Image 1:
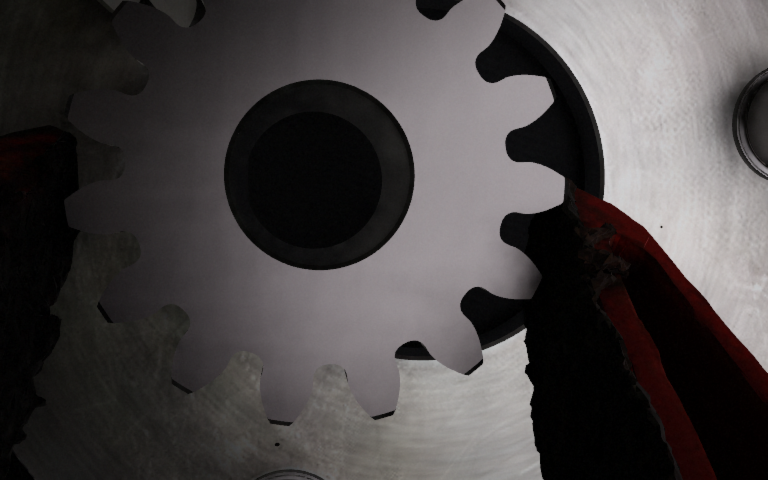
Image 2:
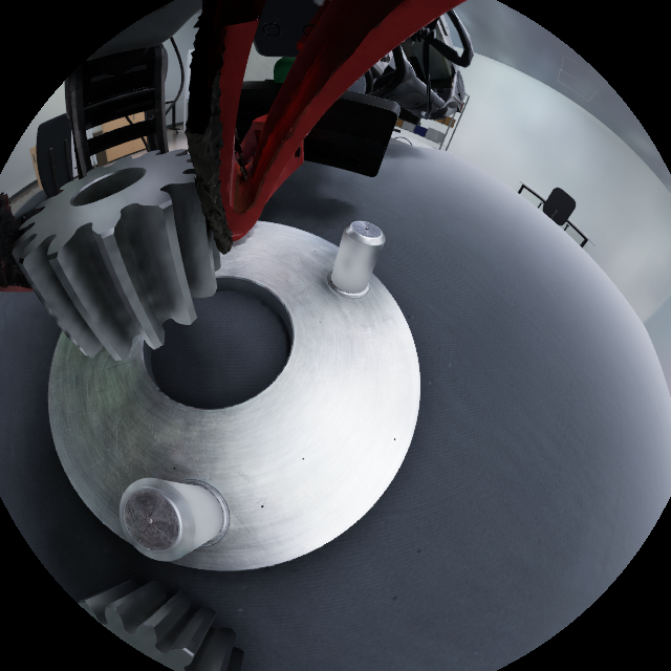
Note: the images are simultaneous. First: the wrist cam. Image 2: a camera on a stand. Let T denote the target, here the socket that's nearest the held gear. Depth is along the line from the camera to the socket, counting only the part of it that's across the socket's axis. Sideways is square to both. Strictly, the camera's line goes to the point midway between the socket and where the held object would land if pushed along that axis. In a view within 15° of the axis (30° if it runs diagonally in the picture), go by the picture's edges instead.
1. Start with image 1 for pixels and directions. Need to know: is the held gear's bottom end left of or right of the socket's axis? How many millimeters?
Left, 15.9 mm

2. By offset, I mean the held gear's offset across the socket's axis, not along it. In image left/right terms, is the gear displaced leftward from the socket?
Yes

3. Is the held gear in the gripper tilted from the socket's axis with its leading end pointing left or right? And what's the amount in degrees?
Left, 0.9°

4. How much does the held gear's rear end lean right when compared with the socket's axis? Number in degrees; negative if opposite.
0.9

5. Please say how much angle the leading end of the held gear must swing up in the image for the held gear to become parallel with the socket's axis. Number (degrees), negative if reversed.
0.2

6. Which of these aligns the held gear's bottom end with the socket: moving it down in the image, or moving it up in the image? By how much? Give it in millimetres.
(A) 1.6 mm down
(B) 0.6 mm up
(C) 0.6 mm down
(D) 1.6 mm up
B

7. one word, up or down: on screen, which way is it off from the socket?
down
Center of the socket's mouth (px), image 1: (425, 178)
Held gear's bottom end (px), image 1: (313, 180)
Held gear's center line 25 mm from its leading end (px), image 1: (320, 175)
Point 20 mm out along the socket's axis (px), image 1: (447, 175)
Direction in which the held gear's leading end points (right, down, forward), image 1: [-0.10, -0.05, 0.99]
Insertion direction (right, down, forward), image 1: [-0.08, -0.05, 1.00]
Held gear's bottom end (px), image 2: (138, 283)
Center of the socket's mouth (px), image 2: (214, 331)
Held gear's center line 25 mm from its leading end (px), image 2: (107, 185)
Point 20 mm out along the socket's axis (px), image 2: (203, 285)
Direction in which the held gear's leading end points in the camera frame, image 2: [-0.22, 0.58, 0.79]
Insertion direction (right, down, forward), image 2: [-0.21, 0.57, 0.79]
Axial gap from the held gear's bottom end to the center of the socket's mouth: 26.9 mm
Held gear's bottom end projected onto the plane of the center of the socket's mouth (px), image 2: (168, 345)
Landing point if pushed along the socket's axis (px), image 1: (312, 183)
